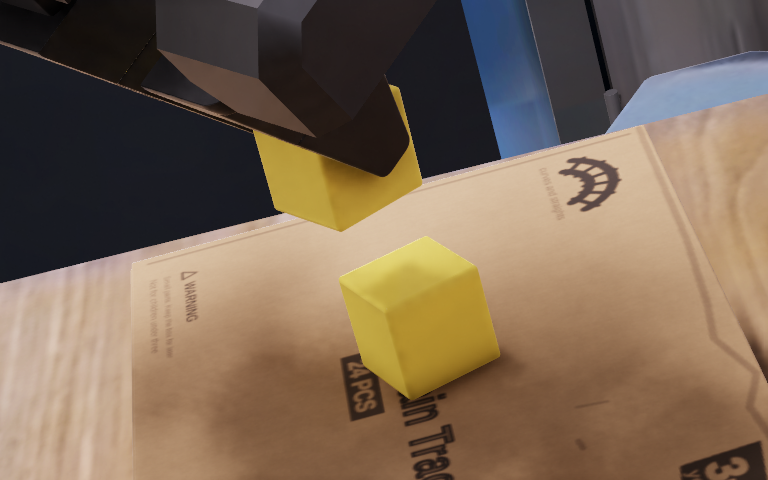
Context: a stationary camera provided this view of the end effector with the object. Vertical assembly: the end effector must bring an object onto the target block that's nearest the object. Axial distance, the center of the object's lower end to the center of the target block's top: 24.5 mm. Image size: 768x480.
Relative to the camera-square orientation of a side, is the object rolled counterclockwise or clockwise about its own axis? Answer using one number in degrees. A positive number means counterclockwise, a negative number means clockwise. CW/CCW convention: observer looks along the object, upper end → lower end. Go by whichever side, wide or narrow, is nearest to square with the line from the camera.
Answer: 33

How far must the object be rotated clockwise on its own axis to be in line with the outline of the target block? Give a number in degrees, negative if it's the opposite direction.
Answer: 12

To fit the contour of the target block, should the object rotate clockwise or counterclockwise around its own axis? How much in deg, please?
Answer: 12° clockwise

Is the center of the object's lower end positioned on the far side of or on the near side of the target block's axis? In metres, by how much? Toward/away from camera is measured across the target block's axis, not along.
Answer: 0.0050 m to the near side

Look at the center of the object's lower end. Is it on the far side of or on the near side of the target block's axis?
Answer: Near side

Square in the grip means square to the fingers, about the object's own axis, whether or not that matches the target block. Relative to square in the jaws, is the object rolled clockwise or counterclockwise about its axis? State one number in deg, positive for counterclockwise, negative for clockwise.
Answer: 1
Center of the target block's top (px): [406, 271]
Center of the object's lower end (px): [349, 198]
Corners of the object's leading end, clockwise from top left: [273, 211], [356, 163], [425, 185], [341, 234]
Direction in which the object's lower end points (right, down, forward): [0.23, 0.87, 0.44]
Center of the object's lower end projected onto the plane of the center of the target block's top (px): [375, 289]
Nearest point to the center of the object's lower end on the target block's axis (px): [380, 179]
